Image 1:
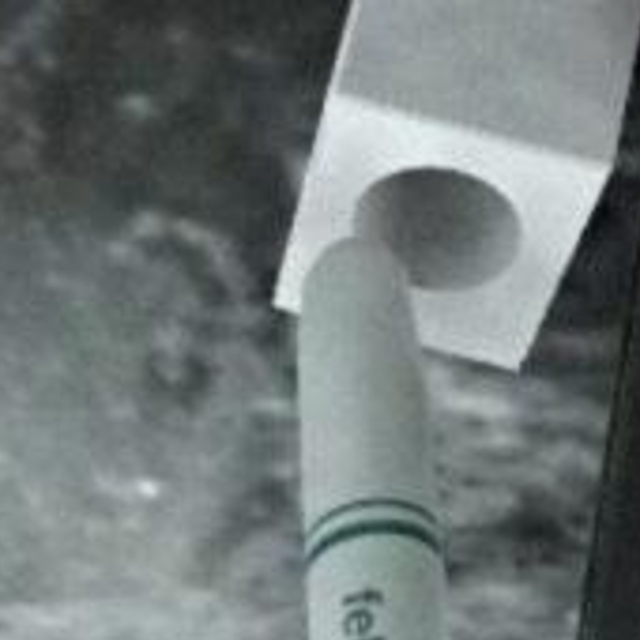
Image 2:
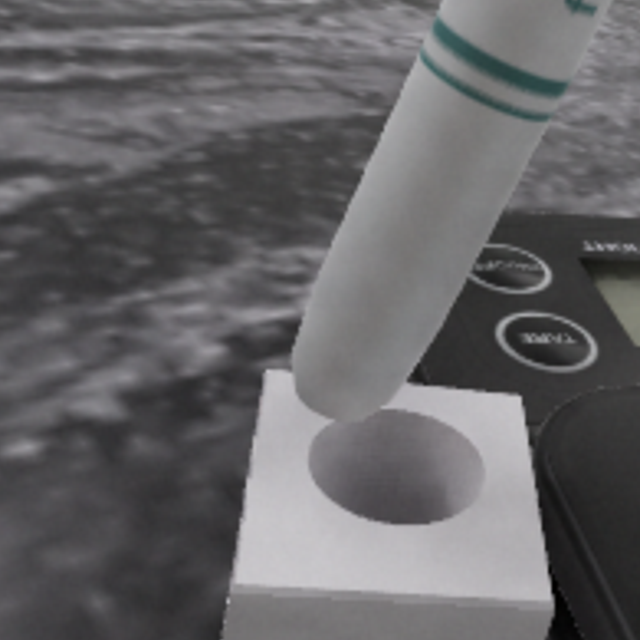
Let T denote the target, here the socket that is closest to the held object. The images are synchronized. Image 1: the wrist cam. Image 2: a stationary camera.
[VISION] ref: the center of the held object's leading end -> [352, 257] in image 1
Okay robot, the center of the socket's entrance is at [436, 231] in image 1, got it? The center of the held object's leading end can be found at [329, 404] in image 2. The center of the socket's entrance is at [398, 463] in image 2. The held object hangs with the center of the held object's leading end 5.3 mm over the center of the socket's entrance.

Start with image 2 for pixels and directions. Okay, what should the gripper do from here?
Swing the held object's back end 13° left and 5° towards the camera, pivoting on its leading end. Move the held object 6.5 mm right. Then slide it straight in.
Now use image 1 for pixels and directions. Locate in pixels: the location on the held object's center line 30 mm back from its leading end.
[373, 542]
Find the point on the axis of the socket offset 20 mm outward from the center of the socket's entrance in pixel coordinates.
[393, 414]
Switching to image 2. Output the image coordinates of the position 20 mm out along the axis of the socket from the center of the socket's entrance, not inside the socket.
[444, 258]
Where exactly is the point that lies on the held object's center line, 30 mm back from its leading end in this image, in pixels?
[488, 80]
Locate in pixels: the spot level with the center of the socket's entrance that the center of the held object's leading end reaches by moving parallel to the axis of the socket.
[319, 455]
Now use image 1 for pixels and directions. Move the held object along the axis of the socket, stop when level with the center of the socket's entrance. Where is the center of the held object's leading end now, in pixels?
[364, 210]
